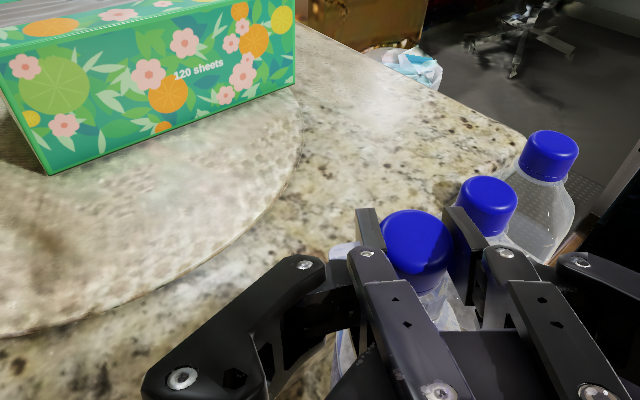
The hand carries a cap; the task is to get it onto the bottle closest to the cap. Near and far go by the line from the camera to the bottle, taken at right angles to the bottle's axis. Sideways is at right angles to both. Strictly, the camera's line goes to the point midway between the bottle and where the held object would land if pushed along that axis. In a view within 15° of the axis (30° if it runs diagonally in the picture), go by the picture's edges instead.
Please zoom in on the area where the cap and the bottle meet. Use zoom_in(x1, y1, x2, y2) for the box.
zoom_in(310, 190, 480, 360)
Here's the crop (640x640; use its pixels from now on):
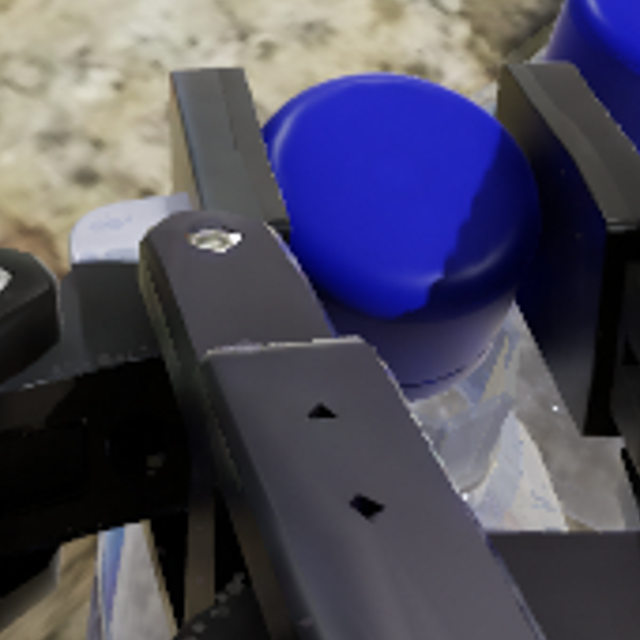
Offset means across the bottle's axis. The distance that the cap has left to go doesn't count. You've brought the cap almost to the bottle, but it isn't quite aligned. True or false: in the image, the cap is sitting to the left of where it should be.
True
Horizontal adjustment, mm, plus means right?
7.5 mm
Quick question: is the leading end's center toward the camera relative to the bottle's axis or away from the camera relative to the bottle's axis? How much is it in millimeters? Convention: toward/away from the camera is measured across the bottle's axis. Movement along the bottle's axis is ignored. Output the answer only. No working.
Toward, 4.4 mm
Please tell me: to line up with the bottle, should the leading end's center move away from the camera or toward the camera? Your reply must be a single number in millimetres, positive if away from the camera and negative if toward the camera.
+4.4
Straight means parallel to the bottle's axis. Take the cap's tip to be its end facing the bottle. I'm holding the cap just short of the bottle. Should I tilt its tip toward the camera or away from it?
Toward the camera.
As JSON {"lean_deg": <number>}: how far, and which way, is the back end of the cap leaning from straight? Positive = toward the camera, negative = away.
{"lean_deg": 7}
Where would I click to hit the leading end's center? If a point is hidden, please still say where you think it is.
(364, 282)
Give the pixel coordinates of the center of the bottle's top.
(419, 339)
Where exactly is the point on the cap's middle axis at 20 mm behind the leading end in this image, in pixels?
(396, 176)
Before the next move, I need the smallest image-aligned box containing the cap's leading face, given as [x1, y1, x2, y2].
[228, 170, 500, 406]
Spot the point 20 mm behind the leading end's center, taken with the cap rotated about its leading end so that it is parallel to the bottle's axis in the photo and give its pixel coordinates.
(401, 158)
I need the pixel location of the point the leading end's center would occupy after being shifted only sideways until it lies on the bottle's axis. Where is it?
(441, 276)
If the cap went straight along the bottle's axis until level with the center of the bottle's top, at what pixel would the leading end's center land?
(345, 345)
